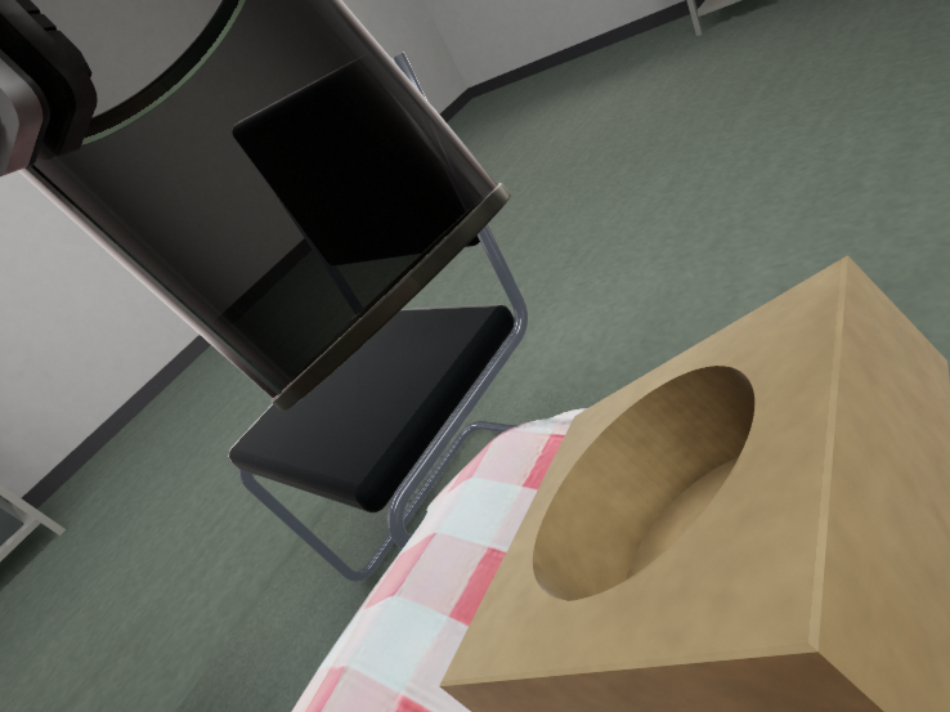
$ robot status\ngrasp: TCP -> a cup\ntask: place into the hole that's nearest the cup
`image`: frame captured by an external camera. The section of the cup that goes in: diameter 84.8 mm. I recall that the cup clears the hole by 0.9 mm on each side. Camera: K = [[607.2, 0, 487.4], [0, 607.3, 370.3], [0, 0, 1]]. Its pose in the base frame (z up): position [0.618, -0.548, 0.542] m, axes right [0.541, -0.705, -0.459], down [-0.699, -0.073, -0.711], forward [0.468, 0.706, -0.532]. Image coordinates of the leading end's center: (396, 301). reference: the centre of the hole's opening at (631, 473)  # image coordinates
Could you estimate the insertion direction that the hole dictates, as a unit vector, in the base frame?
[0.00, -0.47, -0.88]
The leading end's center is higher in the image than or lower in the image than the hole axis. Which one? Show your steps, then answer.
Leading end at (396, 301), hole at (631, 473)
Gap along the axis ≈ 85.2 mm
Pushed straight in, it lands at (615, 498)
Its miss has a component of 28.8 px toward the bottom of the picture
Scale that way ≈ 3.36 px/mm
Offset = 28.8 / 3.36 = 8.6 mm
=> lower
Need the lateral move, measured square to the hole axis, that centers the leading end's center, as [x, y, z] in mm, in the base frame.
[9.0, -1.2, 0.6]
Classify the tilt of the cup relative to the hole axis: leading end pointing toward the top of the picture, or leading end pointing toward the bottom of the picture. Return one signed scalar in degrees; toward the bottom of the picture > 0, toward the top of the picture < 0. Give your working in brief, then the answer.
Leading end at (396, 301)
50 mm back along its center line: (259, 159)
If it were straight, that would be at (253, 173)
The difference has a component of 14.9 px toward the top of the picture
At about 3.85 px/mm, that's 14.9 / 3.85 = 3.9 mm
Its rear end leans asin(3.9 / 50) = 4° that way, so its leading end points toward the bottom of the picture
=> 4
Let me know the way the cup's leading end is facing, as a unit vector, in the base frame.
[-0.03, -0.37, -0.93]
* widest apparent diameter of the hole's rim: 294 px
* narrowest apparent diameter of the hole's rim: 128 px
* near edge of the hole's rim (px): (694, 524)
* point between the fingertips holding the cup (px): (18, 106)
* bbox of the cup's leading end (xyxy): [282, 195, 512, 412]
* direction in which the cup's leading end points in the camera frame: [0.67, 0.71, 0.22]
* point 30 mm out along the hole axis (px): (559, 408)
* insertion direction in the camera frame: [0.74, 0.66, 0.14]
